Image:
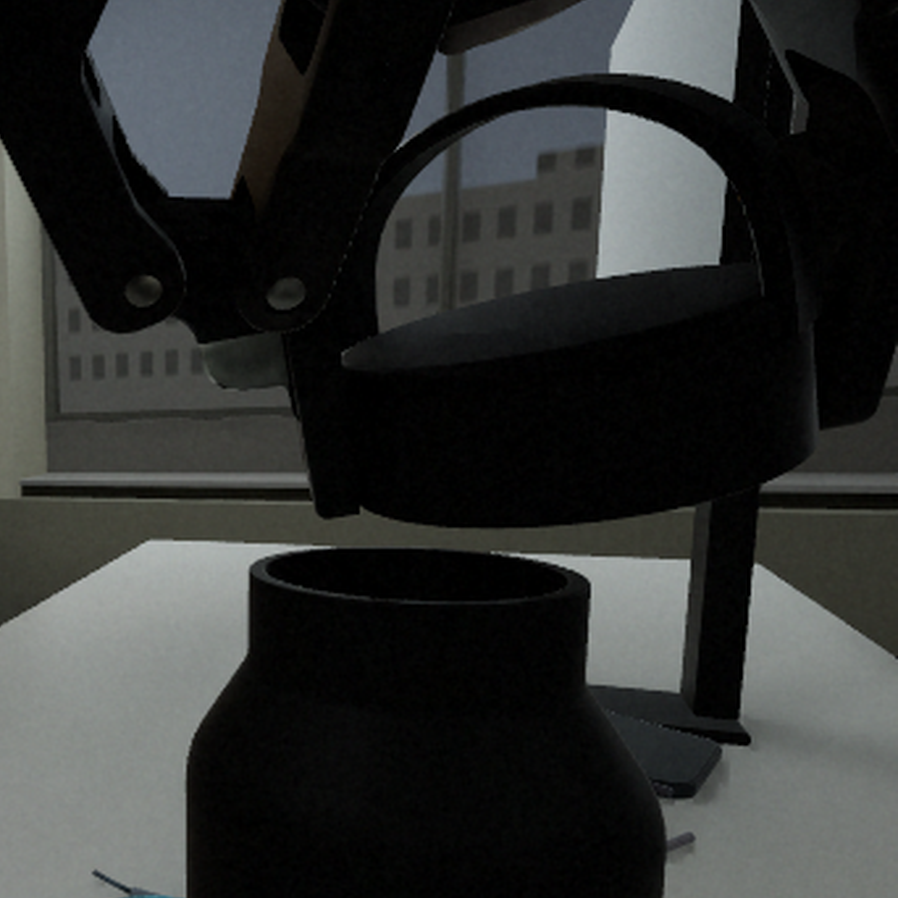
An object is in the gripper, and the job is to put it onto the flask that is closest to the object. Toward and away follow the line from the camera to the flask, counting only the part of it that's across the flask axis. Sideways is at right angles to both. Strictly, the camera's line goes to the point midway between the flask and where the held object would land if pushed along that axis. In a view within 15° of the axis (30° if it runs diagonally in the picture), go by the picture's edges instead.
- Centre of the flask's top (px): [406, 570]
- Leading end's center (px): [555, 463]
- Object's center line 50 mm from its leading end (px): [516, 142]
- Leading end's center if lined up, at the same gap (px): [410, 463]
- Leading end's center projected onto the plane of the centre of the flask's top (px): [549, 579]

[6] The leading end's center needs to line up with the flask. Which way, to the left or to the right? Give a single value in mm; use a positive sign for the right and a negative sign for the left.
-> -20.5

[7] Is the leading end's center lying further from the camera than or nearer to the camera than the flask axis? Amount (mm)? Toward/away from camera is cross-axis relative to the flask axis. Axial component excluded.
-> Can't tell exactly from this view: somewhere between 2.0 mm nearer and 8.0 mm further. I'd look again from closer, or from another side.

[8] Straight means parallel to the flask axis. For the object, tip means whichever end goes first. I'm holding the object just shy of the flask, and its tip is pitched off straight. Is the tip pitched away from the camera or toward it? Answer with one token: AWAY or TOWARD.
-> AWAY
